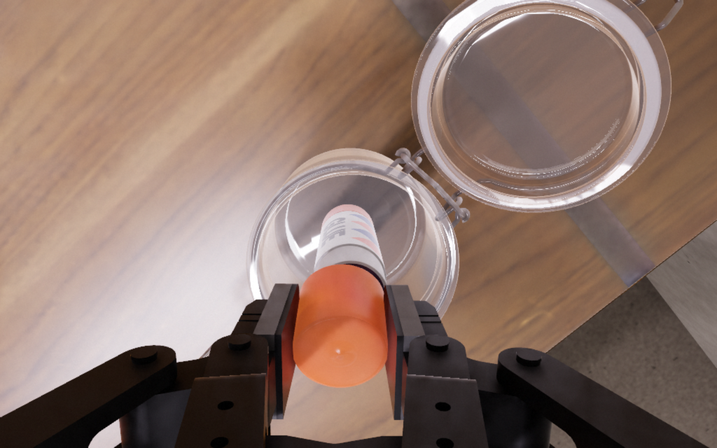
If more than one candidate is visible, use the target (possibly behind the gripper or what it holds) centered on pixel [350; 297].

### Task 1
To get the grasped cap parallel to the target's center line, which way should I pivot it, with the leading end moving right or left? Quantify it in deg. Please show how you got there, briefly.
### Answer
Leading end at (341, 300)
20 mm back along its center line: (340, 342)
If it were straight, that would be at (341, 326)
The difference has a component of 1.4 px left
At about 3.56 px/mm, that's 1.4 / 3.56 = 0.4 mm
Its back end leans asin(0.4 / 20) = 1° that way, so its leading end points right
So: left, 1°

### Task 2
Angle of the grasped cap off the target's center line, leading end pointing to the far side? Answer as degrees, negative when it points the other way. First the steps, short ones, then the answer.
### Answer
Leading end at (341, 300)
20 mm back along its center line: (340, 342)
If it were straight, that would be at (341, 326)
The difference has a component of 17.2 px to the far side
At about 3.3 px/mm, that's 17.2 / 3.3 = 5.2 mm
Its back end leans asin(5.2 / 20) = 15° that way, so its leading end points to the near side
So: -15

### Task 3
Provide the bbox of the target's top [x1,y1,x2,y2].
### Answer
[311, 260, 388, 333]

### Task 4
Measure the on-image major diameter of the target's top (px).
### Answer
77 px

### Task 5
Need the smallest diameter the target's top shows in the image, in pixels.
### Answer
72 px

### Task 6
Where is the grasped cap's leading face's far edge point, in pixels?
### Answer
(342, 334)

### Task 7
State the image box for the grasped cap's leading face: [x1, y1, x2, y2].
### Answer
[299, 264, 384, 333]

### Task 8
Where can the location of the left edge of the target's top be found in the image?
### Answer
(311, 298)

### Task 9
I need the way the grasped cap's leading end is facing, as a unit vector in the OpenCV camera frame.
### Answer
[-0.01, -0.46, 0.89]

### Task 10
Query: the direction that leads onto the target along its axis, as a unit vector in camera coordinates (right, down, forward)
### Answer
[-0.03, -0.22, 0.98]

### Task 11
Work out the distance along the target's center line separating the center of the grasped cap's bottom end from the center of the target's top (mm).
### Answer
3.6 mm

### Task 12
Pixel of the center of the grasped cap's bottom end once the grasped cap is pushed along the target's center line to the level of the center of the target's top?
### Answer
(341, 296)
